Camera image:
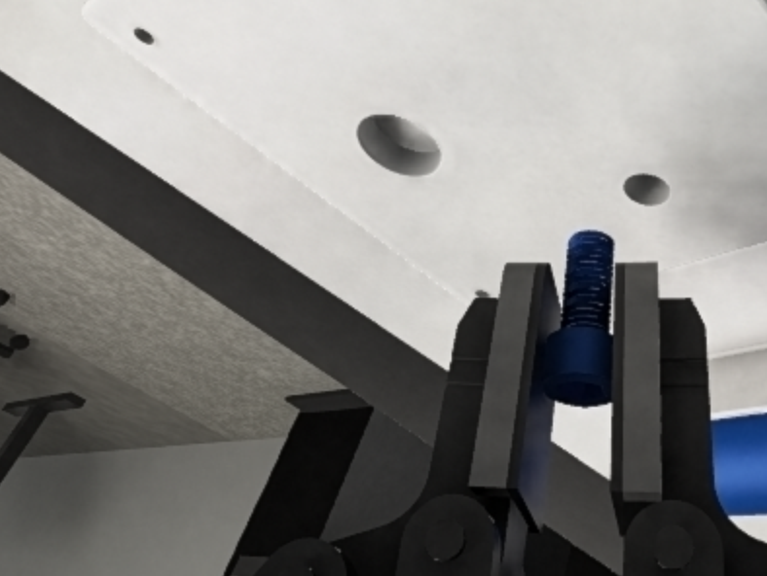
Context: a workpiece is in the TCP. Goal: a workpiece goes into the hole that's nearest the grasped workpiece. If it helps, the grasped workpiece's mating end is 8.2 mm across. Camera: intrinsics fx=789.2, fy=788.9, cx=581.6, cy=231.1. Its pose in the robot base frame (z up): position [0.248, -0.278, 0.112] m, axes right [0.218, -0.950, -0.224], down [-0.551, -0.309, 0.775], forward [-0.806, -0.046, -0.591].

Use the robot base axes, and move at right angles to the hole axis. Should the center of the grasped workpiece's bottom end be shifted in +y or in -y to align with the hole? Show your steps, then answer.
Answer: Move right ≈ 7.5 mm, along [0.11, -0.99, 0.00]
Move away from the camera ≈ 1.9 mm, along [-0.99, -0.11, 0.00]
y: 7.5 × -0.99 + 1.9 × -0.11 = -7.6 mm
So: -y

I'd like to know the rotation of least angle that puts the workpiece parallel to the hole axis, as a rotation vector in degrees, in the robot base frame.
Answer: [-9, -1, 0]

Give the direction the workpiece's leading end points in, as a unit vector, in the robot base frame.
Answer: [-0.02, 0.16, -0.99]

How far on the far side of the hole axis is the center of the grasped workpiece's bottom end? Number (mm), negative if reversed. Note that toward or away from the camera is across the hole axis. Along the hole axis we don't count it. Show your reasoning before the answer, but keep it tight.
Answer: Leading end at (591, 241), hole at (647, 190)
Gap along the axis ≈ 16.1 mm
Pushed straight in, it lands at (609, 174)
Its miss has a component of 6.7 px towards the camera
Scale that way ≈ 3.45 px/mm
Offset = 6.7 / 3.45 = 1.9 mm
So: -1.9

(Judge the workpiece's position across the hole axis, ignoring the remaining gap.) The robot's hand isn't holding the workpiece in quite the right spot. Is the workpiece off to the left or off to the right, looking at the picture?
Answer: It's off to the left.

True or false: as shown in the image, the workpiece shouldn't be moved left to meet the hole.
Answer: True

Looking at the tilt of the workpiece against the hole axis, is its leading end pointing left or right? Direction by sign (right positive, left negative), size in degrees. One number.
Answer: -9

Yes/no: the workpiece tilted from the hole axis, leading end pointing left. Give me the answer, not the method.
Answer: yes
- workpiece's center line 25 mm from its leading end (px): (581, 371)
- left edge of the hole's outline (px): (624, 184)
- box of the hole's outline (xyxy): [624, 174, 670, 205]
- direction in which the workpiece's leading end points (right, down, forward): [0.07, -0.81, 0.59]
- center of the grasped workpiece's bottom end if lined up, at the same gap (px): (631, 258)
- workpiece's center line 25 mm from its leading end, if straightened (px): (556, 366)
